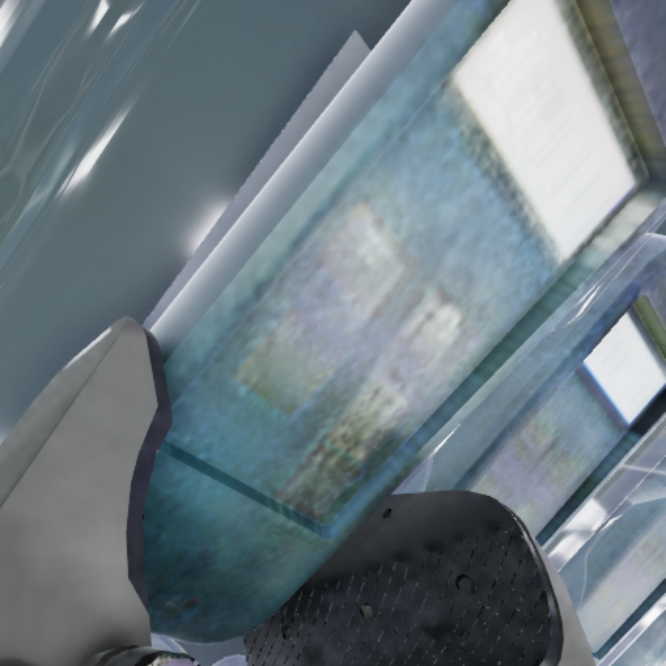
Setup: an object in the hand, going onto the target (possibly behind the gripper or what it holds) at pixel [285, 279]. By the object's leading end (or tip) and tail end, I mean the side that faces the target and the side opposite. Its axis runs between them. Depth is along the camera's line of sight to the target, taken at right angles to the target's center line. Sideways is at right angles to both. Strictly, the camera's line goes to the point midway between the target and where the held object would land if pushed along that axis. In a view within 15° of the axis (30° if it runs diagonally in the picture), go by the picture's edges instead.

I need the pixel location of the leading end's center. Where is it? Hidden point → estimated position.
(344, 318)

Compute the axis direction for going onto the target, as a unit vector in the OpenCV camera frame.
[-0.39, -0.45, 0.80]

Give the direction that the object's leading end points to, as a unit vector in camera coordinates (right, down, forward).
[-0.33, -0.51, 0.79]

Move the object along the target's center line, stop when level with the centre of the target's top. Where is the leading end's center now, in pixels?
(305, 294)

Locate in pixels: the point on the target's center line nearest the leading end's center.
(323, 302)

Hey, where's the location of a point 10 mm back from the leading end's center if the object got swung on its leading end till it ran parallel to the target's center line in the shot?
(379, 338)

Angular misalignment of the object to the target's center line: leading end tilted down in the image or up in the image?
up

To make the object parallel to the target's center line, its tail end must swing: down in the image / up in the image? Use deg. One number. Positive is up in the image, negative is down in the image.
+4

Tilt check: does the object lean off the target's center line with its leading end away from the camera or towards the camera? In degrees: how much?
away, 1°

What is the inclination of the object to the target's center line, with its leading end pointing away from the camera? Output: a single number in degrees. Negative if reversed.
+1

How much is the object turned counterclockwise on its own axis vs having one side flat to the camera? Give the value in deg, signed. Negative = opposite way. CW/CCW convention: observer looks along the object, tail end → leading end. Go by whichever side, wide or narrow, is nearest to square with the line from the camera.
-3

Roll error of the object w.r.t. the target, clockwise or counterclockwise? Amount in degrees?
clockwise, 1°

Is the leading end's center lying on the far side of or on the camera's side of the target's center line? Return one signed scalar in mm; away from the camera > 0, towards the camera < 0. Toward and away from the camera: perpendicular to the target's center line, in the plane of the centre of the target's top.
+5.3

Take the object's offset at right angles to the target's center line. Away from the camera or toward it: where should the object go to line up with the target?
Toward it
